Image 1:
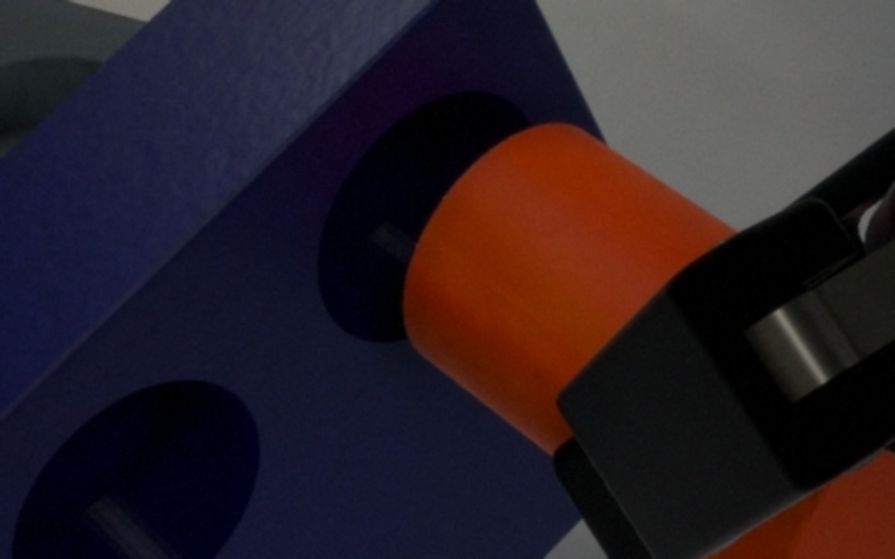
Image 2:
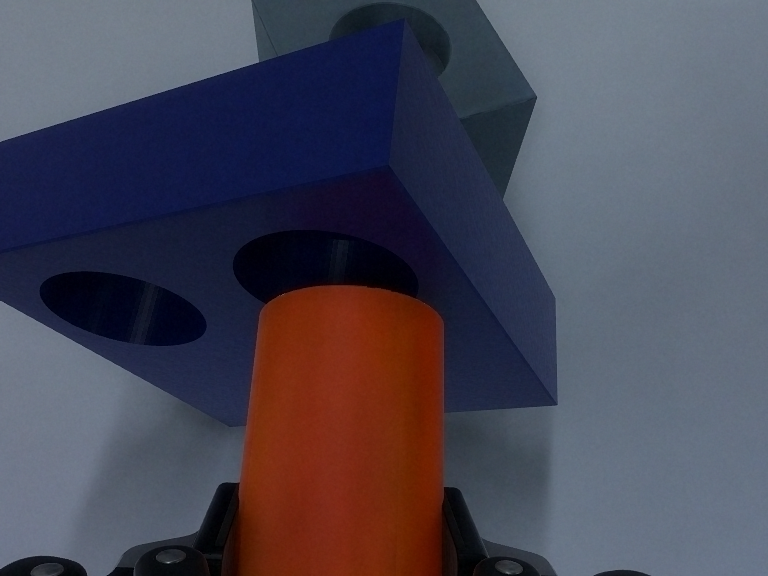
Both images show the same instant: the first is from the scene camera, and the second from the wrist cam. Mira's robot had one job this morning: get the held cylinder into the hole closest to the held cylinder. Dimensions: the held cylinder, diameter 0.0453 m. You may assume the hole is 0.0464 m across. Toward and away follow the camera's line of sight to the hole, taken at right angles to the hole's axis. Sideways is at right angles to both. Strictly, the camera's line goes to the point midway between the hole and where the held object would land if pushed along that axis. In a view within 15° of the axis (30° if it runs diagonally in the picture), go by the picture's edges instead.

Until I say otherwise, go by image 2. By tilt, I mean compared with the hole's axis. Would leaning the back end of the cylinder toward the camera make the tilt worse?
No
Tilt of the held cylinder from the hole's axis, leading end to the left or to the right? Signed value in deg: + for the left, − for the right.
3
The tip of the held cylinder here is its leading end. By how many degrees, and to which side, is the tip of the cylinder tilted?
3° to the left
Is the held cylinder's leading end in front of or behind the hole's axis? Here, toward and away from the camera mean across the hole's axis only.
behind
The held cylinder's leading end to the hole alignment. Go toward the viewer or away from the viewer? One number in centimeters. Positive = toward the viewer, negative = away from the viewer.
0.23
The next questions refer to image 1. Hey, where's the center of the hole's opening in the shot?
(431,219)
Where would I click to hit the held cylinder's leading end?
(505,244)
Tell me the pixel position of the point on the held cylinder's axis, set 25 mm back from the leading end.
(613,322)
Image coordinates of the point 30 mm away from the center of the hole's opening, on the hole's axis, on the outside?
(551,308)
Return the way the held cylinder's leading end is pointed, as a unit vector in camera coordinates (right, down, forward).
[-0.67, -0.50, 0.55]
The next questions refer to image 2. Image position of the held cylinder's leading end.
(352,324)
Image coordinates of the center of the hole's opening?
(325,281)
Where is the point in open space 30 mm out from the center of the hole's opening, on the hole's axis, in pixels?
(309,394)
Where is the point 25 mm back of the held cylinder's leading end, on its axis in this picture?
(346,423)
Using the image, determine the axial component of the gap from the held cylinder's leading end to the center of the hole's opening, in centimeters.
0.97 cm
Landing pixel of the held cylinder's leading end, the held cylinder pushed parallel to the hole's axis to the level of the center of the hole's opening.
(356,289)
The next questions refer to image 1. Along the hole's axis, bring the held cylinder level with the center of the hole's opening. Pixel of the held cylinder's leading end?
(467,217)
